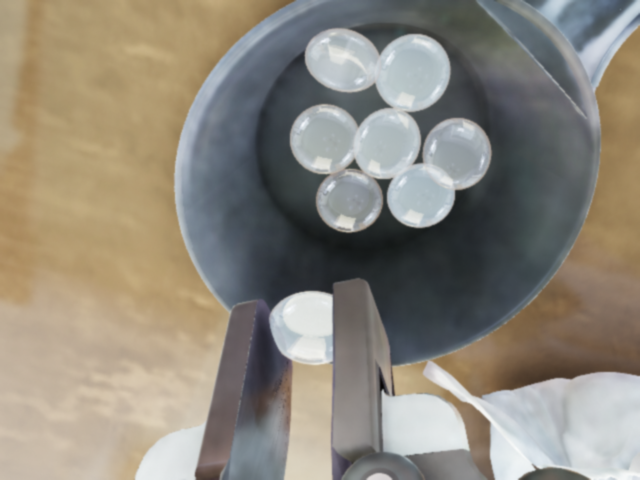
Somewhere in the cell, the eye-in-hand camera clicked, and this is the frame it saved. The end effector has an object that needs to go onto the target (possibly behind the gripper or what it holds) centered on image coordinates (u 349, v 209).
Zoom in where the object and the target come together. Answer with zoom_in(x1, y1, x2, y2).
zoom_in(170, 140, 410, 380)
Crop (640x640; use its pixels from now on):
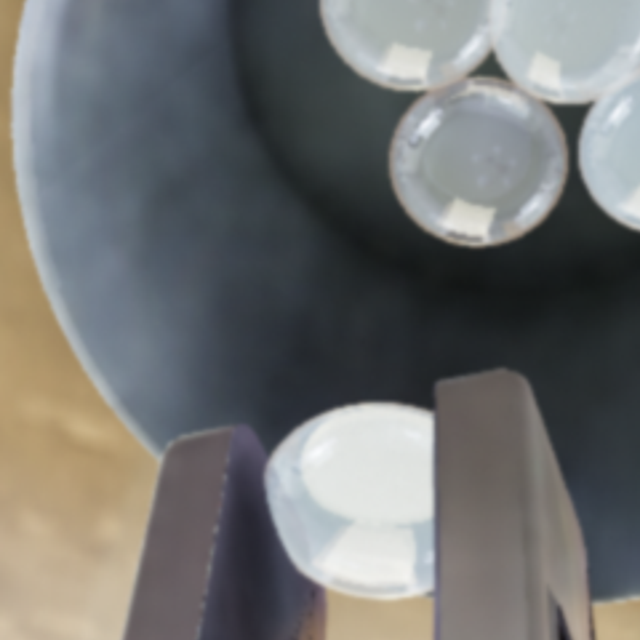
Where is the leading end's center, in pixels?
[383, 469]
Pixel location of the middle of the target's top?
[479, 184]
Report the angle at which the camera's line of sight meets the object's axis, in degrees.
47.4
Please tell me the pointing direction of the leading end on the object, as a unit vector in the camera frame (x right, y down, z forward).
[0.03, -0.63, 0.78]
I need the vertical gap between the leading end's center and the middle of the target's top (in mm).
41.0
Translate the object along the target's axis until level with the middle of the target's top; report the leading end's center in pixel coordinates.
[399, 246]
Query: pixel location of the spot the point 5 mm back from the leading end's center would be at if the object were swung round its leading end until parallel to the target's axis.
[381, 507]
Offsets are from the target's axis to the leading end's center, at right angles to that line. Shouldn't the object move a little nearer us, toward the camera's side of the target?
Yes
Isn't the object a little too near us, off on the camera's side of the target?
No
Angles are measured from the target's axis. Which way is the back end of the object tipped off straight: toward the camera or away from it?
The back end is tipped away from the camera.
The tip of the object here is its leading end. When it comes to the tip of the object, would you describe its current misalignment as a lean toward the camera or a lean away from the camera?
Toward
